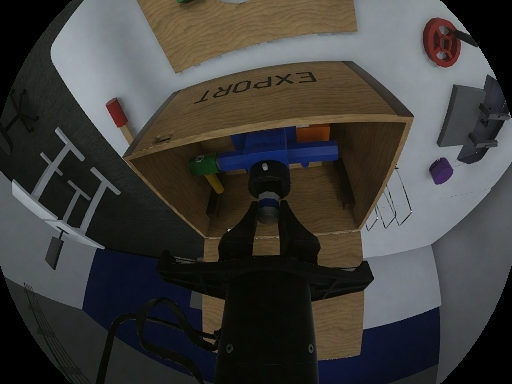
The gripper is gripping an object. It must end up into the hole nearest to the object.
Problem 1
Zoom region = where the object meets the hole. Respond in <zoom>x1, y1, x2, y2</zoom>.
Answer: <zoom>230, 160, 330, 260</zoom>
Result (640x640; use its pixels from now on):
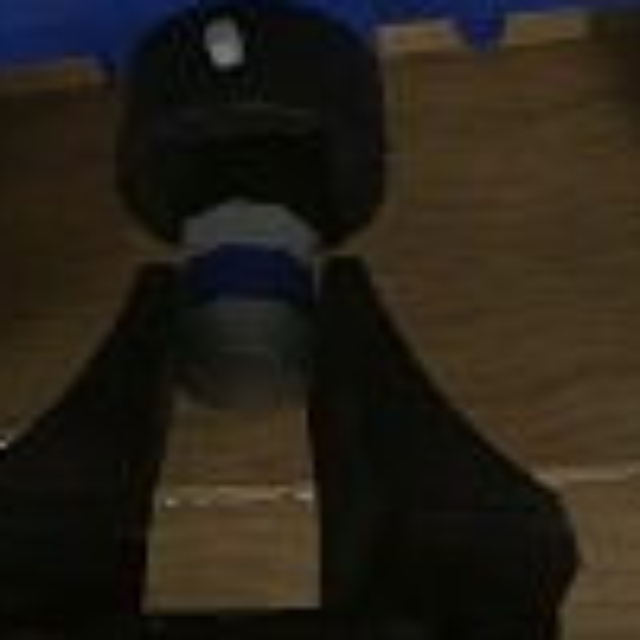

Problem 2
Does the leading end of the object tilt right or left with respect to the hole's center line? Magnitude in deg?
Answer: 0°

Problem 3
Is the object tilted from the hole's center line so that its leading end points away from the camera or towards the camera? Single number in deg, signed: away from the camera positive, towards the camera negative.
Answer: 0

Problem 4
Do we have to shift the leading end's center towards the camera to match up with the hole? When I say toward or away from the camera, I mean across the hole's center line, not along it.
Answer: Yes

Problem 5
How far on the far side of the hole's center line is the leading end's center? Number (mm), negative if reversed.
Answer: 10.5

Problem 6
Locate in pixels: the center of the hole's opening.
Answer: [250, 193]

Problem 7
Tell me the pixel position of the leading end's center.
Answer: [247, 232]

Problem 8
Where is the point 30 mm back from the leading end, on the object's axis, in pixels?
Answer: [243, 389]

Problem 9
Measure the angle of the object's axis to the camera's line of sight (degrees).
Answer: 55°

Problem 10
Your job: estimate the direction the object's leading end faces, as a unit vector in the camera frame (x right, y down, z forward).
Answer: [0.06, -0.81, 0.59]

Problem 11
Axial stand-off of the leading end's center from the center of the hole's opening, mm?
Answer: 0.7 mm

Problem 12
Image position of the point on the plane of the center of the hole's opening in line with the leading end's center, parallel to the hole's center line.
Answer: [248, 229]
